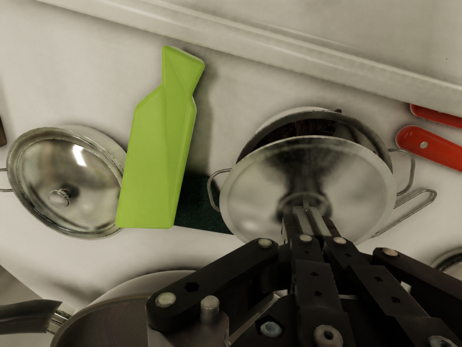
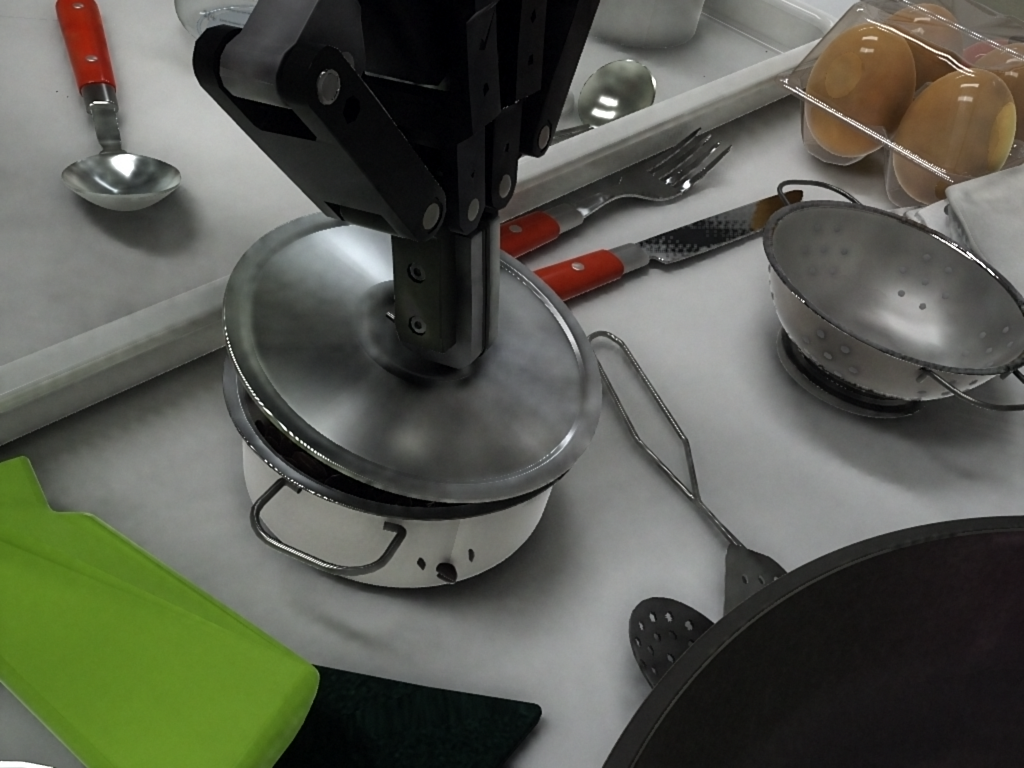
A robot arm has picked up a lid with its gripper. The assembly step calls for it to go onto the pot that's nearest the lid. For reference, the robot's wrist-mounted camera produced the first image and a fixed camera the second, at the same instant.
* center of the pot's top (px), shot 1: (309, 186)
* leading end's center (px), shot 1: (302, 206)
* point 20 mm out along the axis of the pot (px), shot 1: (314, 204)
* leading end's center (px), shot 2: (419, 344)
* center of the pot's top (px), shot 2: (412, 380)
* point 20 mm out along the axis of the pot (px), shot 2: (421, 323)
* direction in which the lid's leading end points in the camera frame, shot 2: [-0.35, 0.65, 0.67]
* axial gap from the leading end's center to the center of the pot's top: 18.3 mm
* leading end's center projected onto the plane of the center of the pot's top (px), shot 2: (411, 397)
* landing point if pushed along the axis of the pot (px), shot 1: (299, 190)

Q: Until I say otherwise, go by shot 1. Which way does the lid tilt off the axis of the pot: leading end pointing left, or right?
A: right

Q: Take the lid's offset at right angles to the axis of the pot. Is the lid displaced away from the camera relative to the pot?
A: Yes

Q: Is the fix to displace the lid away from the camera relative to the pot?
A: No

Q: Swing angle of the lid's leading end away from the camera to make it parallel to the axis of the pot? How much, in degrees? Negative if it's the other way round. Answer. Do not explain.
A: 11

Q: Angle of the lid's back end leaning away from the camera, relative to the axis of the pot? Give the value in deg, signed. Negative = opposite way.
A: 11

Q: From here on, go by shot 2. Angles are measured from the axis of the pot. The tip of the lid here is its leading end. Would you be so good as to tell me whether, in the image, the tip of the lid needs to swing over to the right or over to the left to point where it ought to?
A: It needs to swing 11° over to the right.

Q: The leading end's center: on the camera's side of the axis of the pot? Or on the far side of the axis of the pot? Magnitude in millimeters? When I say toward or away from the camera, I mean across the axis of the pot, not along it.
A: camera's side, 6.9 mm

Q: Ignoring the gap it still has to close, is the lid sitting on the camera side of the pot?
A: Yes
